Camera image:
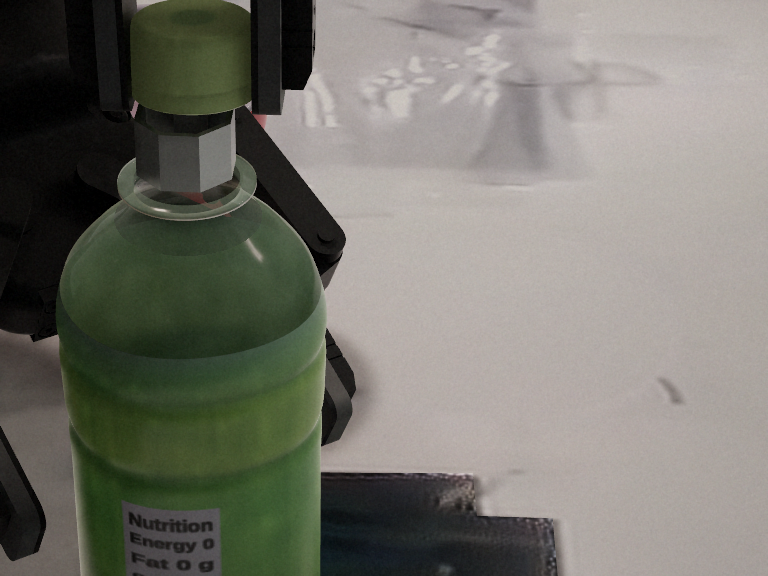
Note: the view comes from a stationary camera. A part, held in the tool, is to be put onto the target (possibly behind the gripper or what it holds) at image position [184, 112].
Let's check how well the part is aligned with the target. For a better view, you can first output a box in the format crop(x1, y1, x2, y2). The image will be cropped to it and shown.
crop(80, 30, 290, 240)
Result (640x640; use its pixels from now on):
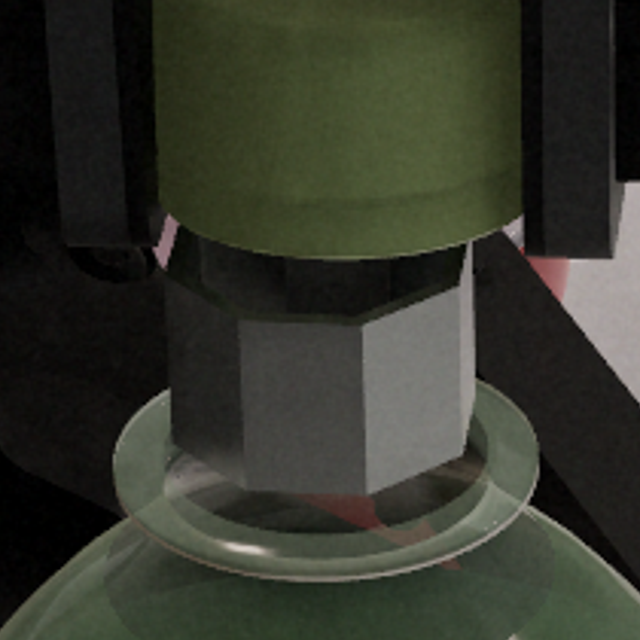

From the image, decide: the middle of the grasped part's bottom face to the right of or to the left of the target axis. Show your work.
Leading end at [348, 185], target at [318, 250]
Gap along the axis ≈ 2.4 mm
Pushed straight on, it lands at [349, 212]
Its miss has a component of 31.9 px to the right
Scale that way ≈ 13.21 px/mm
Offset = 31.9 / 13.21 = 2.4 mm
Answer: right

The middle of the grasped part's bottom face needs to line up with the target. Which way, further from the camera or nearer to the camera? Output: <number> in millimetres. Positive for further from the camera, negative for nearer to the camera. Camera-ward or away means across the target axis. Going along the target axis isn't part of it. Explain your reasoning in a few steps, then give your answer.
Leading end at [348, 185], target at [318, 250]
Gap along the axis ≈ 2.4 mm
Pushed straight on, it lands at [349, 212]
Its miss has a component of 37.1 px further from the camera
Scale that way ≈ 6.36 px/mm
Offset = 37.1 / 6.36 = 5.8 mm
Answer: -5.8

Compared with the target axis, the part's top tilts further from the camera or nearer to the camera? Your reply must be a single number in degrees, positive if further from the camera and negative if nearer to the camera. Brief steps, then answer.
Leading end at [348, 185]
10 mm back along its center line: [345, 62]
If it were straight, that would be at [344, 67]
The difference has a component of 6.6 px further from the camera
At about 6.14 px/mm, that's 6.6 / 6.14 = 1.1 mm
Its top leans asin(1.1 / 10) = 6° that way, so its leading end points nearer to the camera
Answer: 6

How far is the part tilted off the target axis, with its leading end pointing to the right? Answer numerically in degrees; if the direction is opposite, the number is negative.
0
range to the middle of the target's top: 52.8 cm
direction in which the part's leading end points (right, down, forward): [-0.02, 0.89, 0.46]
